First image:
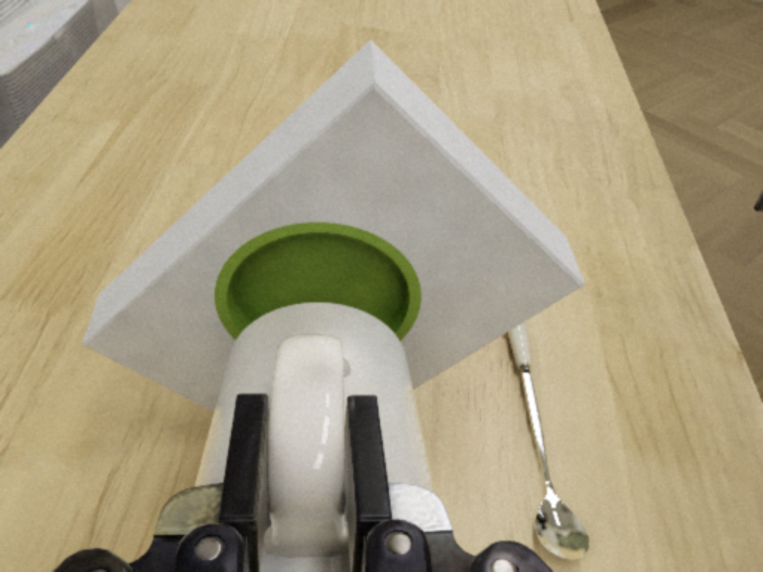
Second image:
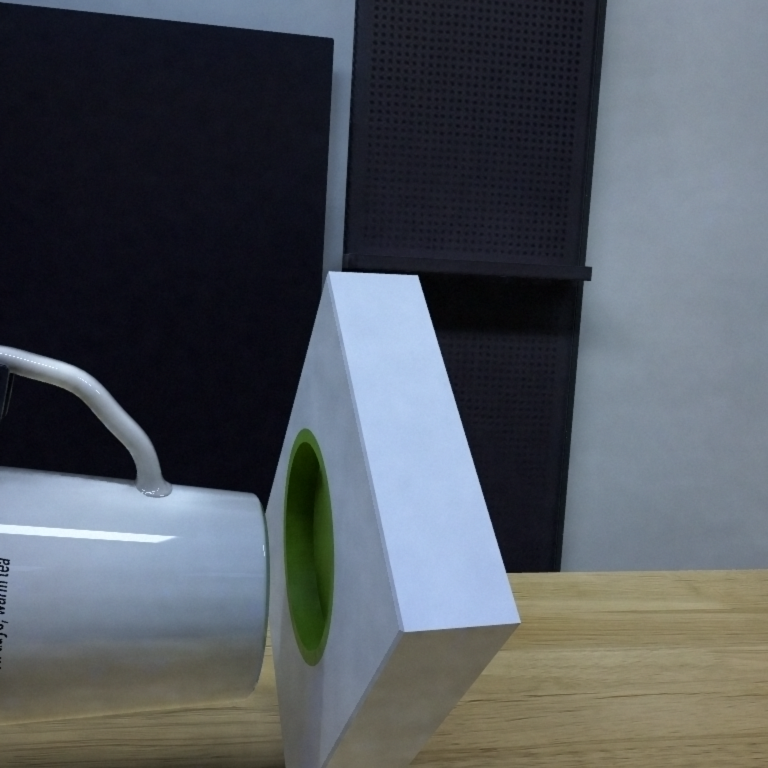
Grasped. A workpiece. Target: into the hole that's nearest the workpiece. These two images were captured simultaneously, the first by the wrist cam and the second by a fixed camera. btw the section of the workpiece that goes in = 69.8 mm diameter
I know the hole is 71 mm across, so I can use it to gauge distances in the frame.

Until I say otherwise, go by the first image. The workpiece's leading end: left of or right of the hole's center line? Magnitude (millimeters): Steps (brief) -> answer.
Leading end at (318, 366), hole at (319, 303)
Gap along the axis ≈ 18.0 mm
Pushed straight in, it lands at (319, 332)
Its miss has a component of 0.4 px right
Scale that way ≈ 2.51 px/mm
Offset = 0.4 / 2.51 = 0.2 mm
Answer: Right, 0.2 mm
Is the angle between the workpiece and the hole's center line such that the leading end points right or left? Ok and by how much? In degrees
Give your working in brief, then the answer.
Leading end at (318, 366)
50 mm back along its center line: (315, 473)
If it were straight, that would be at (317, 479)
The difference has a component of 1.7 px left
At about 3.0 px/mm, that's 1.7 / 3.0 = 0.6 mm
Its rear end leans asin(0.6 / 50) = 1° that way, so its leading end points right
Answer: Right, 1°
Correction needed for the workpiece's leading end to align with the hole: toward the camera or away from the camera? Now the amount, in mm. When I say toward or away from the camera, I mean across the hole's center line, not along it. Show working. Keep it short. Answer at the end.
The first image: leading end at (318, 366), hole at (319, 303)
The second image: leading end at (252, 594), hole at (305, 544)
Let g be the gap along the axis, d the offset away from the first image's camera, and s the offset to the right in the first image
s ≈ 0.2 mm
In the first image it looks 24.4 mm out along the axis: 0.7 g + 0.71 d = 24.4
In the second image it looks 15.7 mm across the axis (down is positive): 0.95 d + 0.31 s = 15.7
Solving: g = 18.2 mm, d = 16.5 mm
Answer: Toward, 16.5 mm
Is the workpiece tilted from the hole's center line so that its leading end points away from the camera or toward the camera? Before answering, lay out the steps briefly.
Leading end at (318, 366)
50 mm back along its center line: (315, 473)
If it were straight, that would be at (317, 479)
The difference has a component of 5.5 px toward the camera
At about 1.62 px/mm, that's 5.5 / 1.62 = 3.4 mm
Its rear end leans asin(3.4 / 50) = 4° that way, so its leading end points away from the camera
Answer: Away
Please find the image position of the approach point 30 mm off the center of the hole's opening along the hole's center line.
(318, 361)
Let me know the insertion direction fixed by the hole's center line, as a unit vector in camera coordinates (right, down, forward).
[-0.06, -0.68, 0.73]
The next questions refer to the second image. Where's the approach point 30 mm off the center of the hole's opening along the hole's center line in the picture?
(217, 549)
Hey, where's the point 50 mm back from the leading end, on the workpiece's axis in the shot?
(98, 593)
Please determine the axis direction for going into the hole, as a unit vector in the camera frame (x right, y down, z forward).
[0.95, 0.01, 0.30]
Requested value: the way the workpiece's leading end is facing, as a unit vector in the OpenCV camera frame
[0.95, 0.08, 0.30]
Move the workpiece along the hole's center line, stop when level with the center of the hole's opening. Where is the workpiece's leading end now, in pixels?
(304, 590)
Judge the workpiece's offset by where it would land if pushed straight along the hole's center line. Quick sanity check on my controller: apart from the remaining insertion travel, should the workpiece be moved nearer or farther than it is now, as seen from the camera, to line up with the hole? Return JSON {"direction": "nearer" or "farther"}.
{"direction": "nearer"}
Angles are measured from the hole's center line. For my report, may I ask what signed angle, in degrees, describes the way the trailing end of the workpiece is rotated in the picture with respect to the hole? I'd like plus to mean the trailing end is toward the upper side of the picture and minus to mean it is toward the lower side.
+4°
